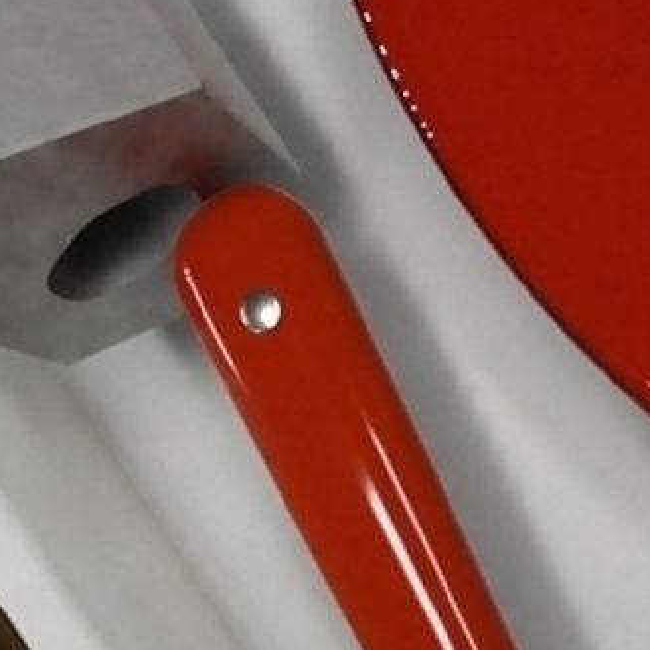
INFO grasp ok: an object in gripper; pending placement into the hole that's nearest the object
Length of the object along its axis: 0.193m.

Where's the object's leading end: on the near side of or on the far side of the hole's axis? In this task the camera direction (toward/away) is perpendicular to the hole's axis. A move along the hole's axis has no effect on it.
Far side
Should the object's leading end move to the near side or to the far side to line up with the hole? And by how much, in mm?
0.7 mm to the near side
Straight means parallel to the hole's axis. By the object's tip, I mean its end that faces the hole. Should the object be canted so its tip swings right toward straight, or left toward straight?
Left
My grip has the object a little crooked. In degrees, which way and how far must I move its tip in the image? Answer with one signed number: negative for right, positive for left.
7°
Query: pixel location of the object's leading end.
(219, 198)
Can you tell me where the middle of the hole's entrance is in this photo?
(125, 244)
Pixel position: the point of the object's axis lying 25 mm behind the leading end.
(311, 388)
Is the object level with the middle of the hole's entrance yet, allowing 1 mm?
Yes
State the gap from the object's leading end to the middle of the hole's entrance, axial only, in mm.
0.4
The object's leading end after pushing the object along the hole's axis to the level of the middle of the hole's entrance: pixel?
(218, 196)
